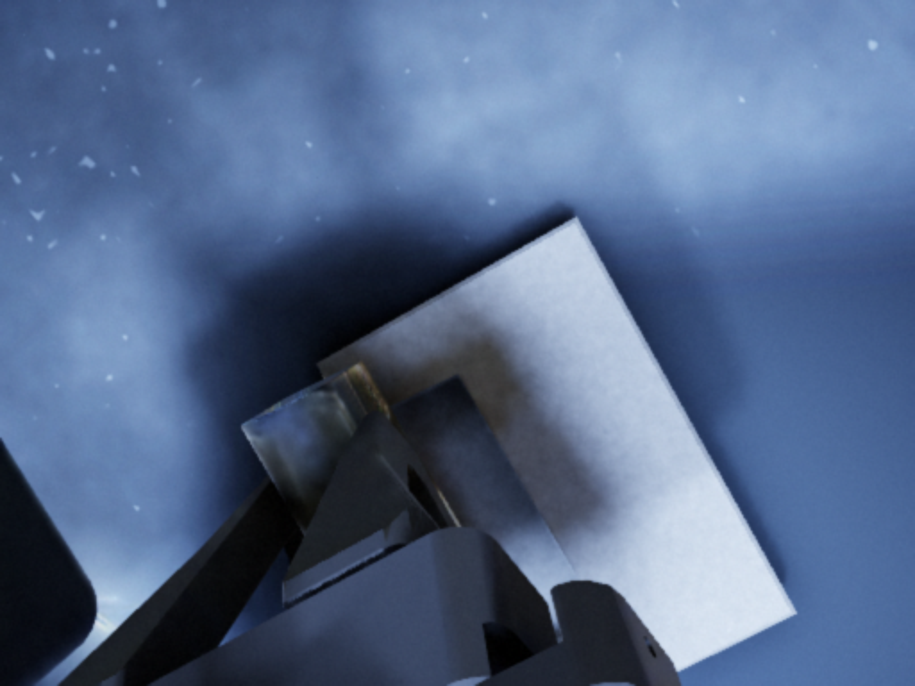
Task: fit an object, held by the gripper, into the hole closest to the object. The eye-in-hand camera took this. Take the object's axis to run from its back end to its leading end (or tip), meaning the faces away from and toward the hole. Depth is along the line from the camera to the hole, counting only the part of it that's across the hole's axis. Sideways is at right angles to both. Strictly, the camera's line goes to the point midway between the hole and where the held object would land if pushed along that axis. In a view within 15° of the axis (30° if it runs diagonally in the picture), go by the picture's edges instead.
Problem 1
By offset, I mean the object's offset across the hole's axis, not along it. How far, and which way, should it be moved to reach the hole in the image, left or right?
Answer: 19.4 mm right

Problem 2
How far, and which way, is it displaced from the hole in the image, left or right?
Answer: 19.4 mm left

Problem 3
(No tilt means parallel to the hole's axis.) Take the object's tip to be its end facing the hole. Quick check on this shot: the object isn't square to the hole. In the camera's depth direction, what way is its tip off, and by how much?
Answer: Toward the camera, 3°
